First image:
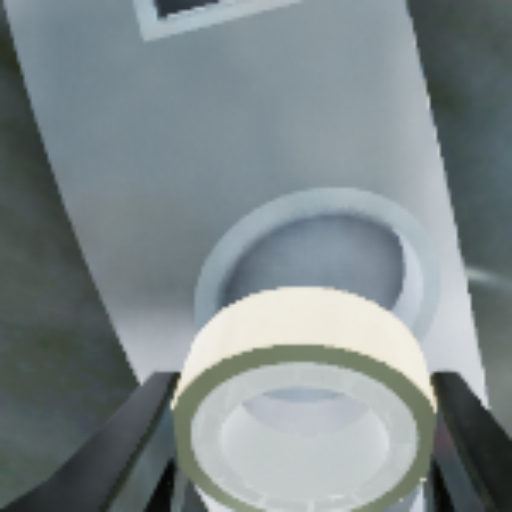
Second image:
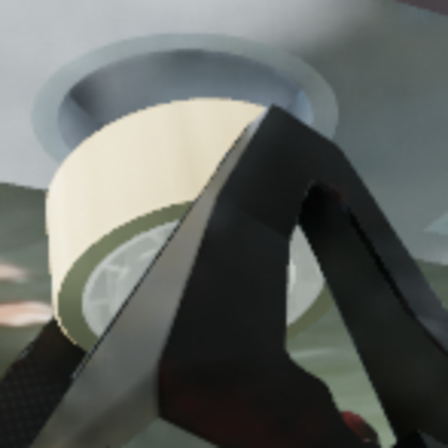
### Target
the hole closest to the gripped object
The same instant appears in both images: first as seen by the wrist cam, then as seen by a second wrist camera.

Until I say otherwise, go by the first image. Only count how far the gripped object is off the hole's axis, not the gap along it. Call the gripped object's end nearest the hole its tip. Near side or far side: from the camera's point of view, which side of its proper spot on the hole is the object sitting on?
Far side
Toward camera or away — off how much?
3 mm away from the camera.
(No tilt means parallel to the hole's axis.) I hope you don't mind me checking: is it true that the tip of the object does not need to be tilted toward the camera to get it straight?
No
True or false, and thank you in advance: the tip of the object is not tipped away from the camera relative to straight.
False
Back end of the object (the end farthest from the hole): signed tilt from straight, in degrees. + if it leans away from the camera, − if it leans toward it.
-4°
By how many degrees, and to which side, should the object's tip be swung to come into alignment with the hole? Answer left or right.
13 degrees, left
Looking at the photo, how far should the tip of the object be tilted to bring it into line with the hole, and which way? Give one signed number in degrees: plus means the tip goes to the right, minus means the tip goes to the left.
-13°
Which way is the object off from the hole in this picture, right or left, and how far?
Left, 9 mm
